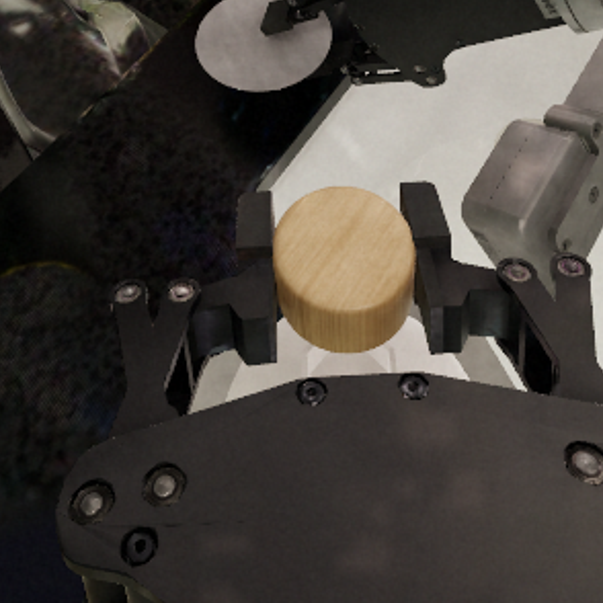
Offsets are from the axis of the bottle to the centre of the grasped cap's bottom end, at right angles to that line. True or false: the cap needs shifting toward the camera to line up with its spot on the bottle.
True
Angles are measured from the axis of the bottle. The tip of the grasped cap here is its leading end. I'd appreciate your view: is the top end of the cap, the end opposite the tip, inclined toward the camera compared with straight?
No
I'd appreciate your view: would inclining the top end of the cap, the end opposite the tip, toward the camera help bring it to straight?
Yes
